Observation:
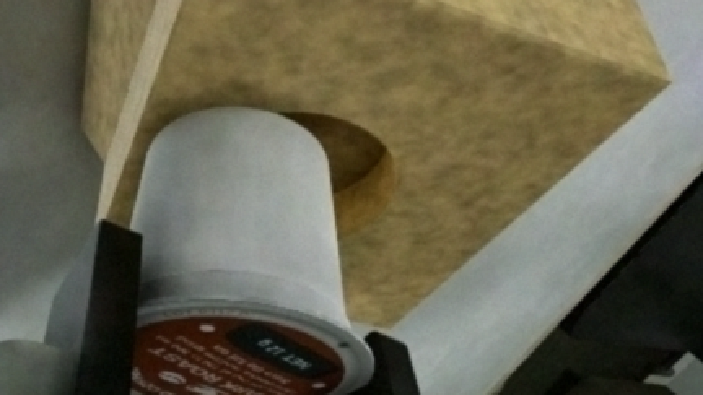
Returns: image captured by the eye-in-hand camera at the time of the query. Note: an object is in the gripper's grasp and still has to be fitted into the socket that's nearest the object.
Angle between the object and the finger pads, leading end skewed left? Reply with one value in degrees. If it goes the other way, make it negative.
4
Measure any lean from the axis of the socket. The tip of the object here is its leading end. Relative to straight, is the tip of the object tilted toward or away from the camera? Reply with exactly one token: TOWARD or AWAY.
TOWARD
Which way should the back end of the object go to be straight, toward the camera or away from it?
Toward the camera, by 2°.
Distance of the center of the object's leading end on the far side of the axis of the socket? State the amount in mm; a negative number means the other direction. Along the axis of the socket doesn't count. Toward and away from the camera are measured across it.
-8.5
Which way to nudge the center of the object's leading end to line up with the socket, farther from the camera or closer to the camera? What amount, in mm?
8.5 mm farther
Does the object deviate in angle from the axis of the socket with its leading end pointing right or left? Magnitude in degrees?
2 deg right
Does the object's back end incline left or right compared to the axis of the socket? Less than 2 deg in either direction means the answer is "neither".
neither
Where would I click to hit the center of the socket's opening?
[290, 188]
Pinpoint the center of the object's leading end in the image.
[237, 167]
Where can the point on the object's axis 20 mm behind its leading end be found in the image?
[232, 250]
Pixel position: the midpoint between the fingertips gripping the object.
[235, 310]
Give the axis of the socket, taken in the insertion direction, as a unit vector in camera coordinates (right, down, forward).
[0.03, -0.83, 0.55]
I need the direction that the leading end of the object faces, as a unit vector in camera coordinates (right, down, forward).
[0.05, -0.85, 0.52]
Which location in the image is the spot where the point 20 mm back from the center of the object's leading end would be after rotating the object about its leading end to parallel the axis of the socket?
[235, 247]
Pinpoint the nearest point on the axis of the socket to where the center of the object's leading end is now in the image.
[291, 193]
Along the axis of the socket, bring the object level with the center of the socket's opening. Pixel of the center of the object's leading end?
[237, 162]
